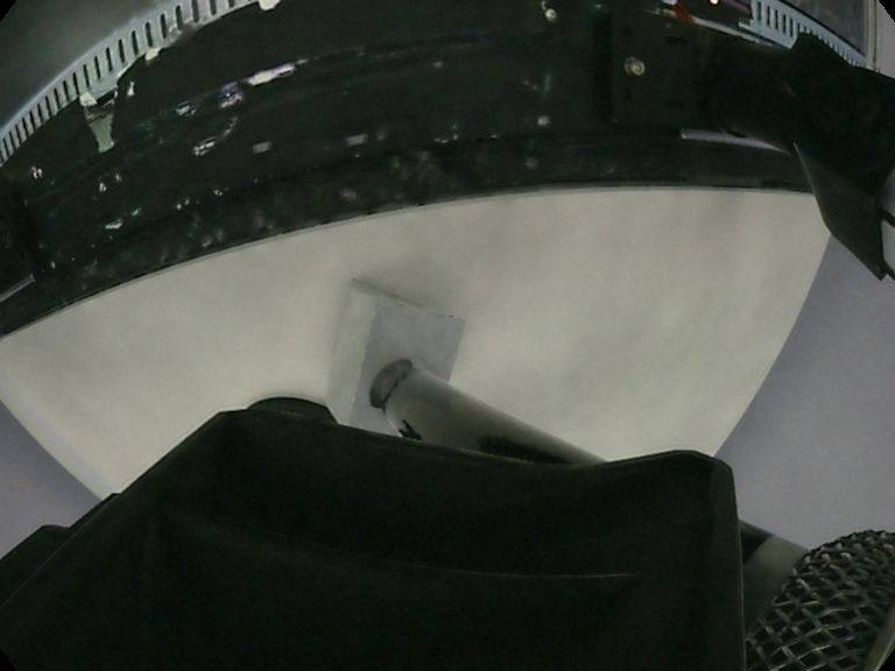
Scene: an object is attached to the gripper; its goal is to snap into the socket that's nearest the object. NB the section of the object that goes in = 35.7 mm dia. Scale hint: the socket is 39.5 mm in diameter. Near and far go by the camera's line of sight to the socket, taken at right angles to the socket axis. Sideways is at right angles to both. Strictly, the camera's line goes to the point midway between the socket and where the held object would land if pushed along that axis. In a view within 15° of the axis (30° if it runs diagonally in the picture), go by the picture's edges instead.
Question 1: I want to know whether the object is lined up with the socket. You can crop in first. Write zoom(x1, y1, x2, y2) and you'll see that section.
zoom(330, 300, 550, 520)
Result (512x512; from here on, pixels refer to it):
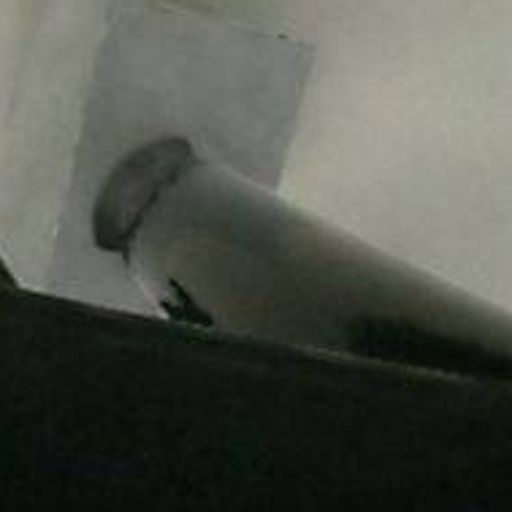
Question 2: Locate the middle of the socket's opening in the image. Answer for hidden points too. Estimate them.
x=167, y=213
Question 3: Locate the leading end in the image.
x=189, y=229
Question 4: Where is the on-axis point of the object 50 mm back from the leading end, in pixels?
x=259, y=288
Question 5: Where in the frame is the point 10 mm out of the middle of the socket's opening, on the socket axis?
x=185, y=227
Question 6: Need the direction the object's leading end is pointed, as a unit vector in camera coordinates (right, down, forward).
[-0.35, -0.07, 0.93]
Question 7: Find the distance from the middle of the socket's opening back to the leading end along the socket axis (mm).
6 mm
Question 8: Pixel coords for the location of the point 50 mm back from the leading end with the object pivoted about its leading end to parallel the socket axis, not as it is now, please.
x=303, y=318
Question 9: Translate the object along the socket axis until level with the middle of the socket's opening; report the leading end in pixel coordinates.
x=178, y=221
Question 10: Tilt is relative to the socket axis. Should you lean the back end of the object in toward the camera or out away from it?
away
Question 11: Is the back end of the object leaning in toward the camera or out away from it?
toward
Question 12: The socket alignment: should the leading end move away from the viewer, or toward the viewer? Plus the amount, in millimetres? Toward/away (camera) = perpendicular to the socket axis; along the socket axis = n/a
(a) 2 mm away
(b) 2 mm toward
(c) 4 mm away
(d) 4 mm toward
d
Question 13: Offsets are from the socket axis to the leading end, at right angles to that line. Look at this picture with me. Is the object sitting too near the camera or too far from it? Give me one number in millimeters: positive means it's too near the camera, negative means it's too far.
-4 mm
